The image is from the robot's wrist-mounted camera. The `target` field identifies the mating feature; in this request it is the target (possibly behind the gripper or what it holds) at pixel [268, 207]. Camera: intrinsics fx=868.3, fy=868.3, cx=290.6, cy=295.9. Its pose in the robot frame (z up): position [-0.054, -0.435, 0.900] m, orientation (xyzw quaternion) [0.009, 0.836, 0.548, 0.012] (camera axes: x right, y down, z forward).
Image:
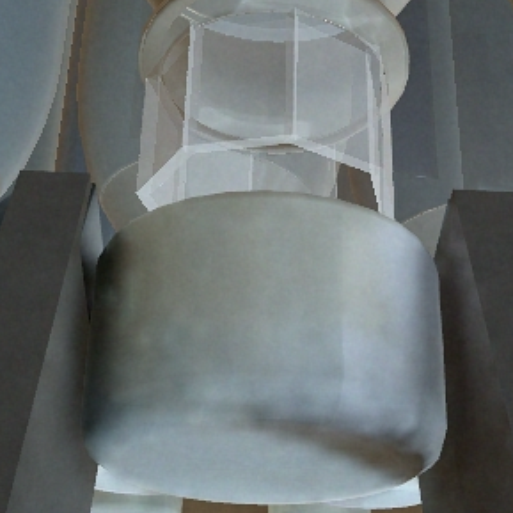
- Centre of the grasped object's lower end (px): (267, 281)
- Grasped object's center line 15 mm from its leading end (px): (264, 431)
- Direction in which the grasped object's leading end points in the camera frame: [0.01, -0.90, 0.44]
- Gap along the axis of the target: 0.0097 m
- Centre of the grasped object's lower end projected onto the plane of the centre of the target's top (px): (269, 193)
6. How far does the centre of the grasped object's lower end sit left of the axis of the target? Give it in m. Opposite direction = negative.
-0.0001
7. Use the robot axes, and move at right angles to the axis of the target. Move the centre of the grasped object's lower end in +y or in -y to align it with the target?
+y
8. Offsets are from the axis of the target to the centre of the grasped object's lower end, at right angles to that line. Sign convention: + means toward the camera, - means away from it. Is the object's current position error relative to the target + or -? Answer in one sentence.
The error is +.
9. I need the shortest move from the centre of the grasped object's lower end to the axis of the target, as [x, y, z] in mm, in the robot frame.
[0.3, 2.8, 0.0]
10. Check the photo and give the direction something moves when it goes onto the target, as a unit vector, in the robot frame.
[0.00, 0.00, -1.00]
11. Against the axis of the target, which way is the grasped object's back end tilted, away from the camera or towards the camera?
Towards
